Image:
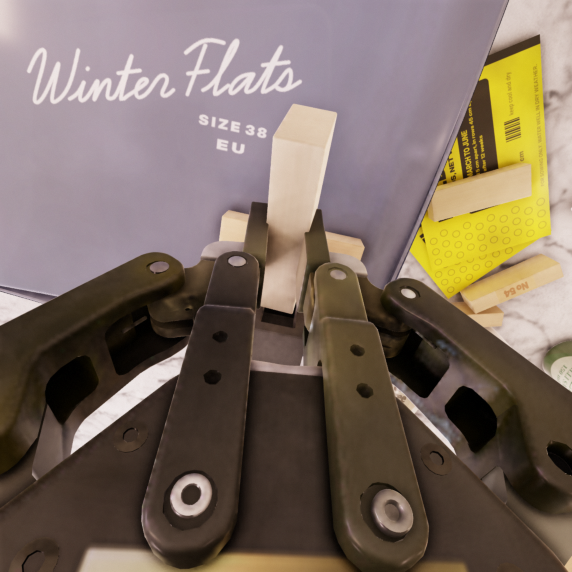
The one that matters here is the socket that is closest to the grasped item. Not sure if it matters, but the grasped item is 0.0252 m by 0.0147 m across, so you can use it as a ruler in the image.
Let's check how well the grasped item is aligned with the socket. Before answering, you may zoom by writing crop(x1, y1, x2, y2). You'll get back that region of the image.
crop(80, 0, 430, 350)
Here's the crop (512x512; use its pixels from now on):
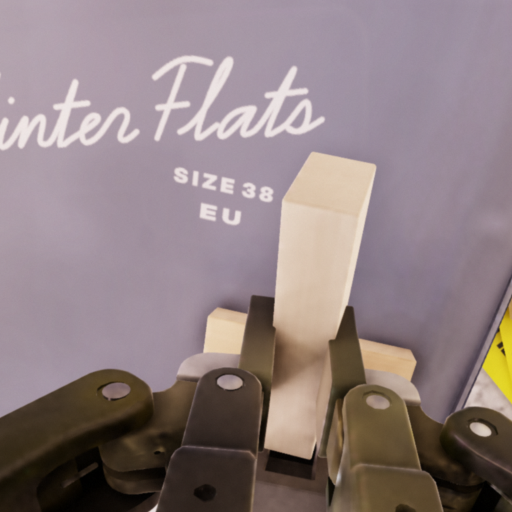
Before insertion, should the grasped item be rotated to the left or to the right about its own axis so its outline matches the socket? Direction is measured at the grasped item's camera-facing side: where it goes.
Right
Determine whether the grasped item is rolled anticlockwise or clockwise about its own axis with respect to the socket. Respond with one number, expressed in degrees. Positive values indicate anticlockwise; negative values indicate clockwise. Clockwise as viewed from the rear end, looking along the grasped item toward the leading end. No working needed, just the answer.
-6
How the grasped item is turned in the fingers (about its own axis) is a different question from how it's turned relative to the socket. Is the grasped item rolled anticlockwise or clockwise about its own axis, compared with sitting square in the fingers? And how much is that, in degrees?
12° clockwise
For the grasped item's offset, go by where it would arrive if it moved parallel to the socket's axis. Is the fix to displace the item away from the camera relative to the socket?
No
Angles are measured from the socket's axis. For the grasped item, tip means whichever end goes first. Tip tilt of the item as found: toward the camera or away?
As found, the tip is tilted 23° away from the camera.
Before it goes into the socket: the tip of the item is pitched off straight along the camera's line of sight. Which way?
Away from the lens
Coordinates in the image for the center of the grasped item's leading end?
(296, 424)
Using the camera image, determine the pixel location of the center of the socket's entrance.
(292, 453)
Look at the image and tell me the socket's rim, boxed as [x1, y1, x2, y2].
[262, 430, 318, 480]
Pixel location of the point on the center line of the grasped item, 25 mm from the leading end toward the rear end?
(305, 365)
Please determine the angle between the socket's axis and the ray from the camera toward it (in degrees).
61
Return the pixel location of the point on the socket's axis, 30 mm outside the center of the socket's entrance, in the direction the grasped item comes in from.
(311, 363)
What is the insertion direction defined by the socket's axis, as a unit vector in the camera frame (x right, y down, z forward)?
[-0.19, 0.89, 0.42]
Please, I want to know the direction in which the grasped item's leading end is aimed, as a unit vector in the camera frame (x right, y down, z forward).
[-0.10, 0.66, 0.75]
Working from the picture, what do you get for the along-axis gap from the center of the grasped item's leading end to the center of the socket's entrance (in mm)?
7
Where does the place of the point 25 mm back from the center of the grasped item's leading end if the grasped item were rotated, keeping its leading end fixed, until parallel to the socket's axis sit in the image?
(312, 349)
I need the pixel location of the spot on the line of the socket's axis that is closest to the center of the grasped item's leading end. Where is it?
(297, 433)
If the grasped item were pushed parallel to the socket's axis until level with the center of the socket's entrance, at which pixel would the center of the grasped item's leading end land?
(292, 444)
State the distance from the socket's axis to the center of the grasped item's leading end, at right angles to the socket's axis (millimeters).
6
